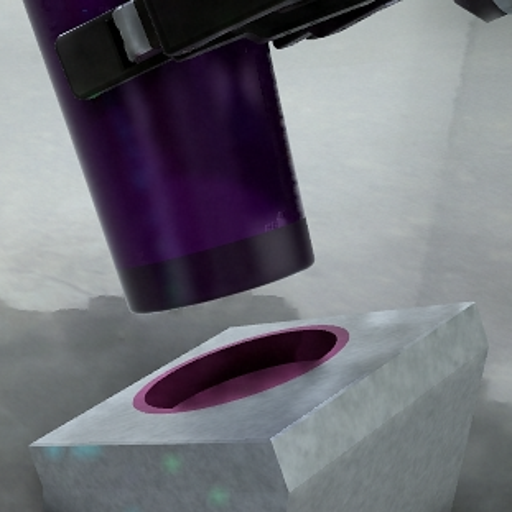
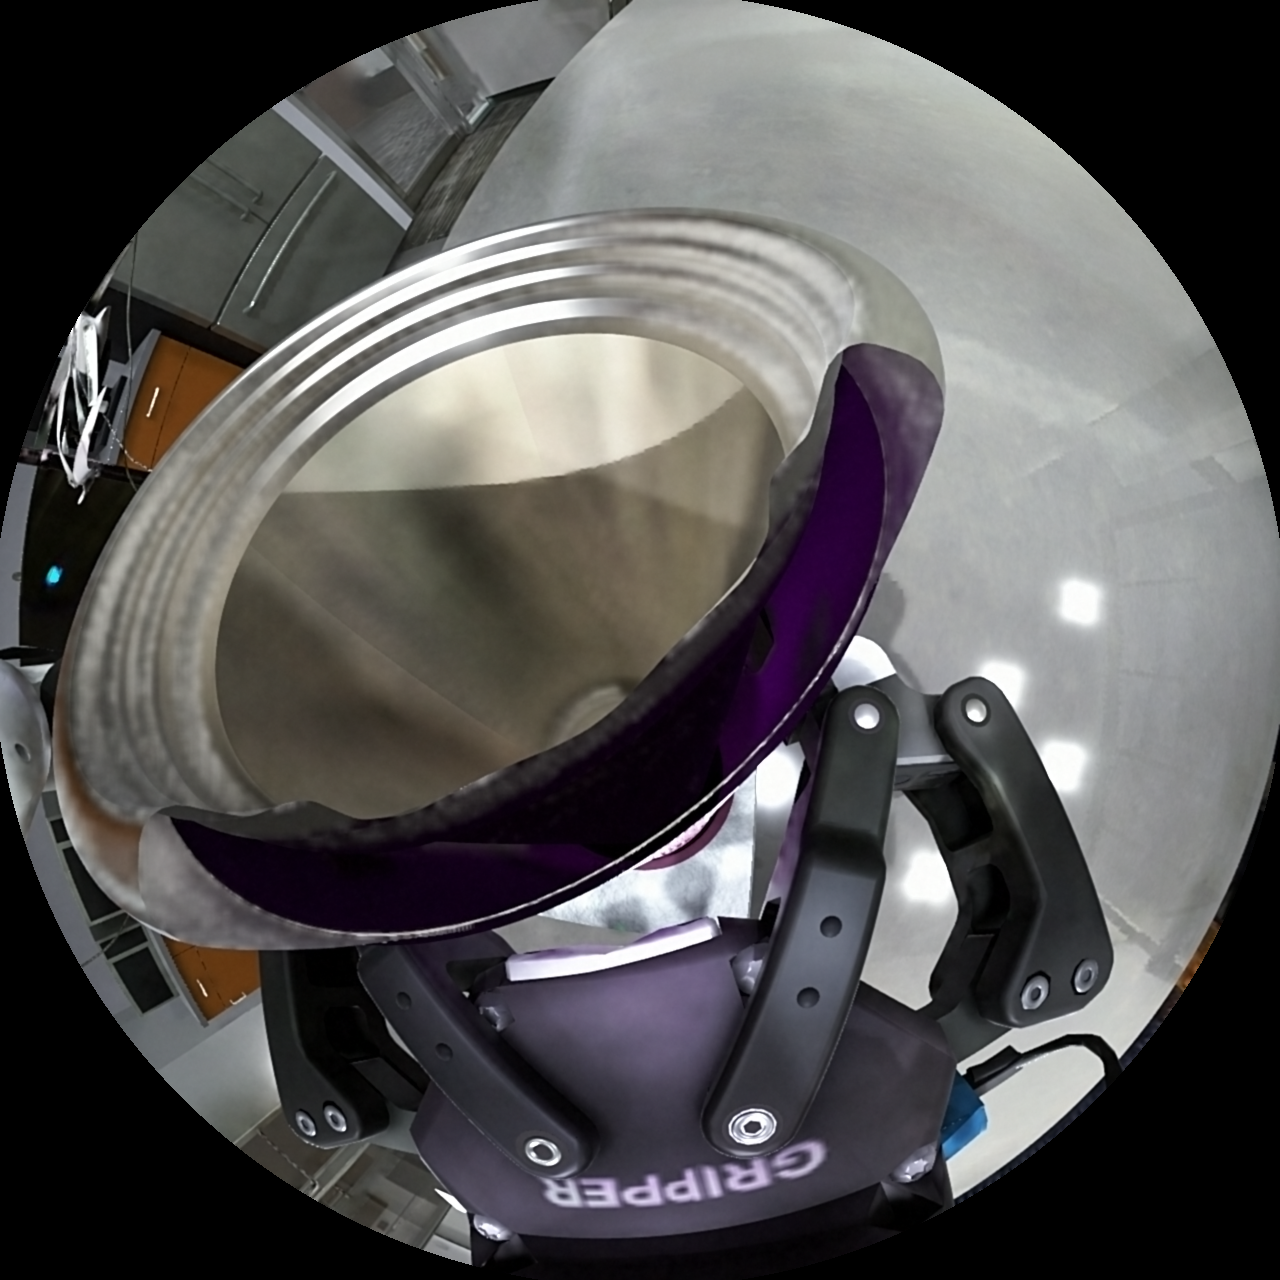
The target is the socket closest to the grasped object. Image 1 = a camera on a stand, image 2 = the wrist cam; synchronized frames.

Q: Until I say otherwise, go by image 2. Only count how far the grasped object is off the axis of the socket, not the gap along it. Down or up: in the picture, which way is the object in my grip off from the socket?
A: down

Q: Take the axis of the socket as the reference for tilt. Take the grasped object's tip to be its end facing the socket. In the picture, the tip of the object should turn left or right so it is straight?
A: right

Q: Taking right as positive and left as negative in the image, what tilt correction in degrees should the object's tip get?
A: 7°

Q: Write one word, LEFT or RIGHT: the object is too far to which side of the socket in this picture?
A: RIGHT

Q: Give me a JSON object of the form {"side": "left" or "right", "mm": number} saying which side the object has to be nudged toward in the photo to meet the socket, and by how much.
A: {"side": "left", "mm": 2.7}

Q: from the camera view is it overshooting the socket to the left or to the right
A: to the right
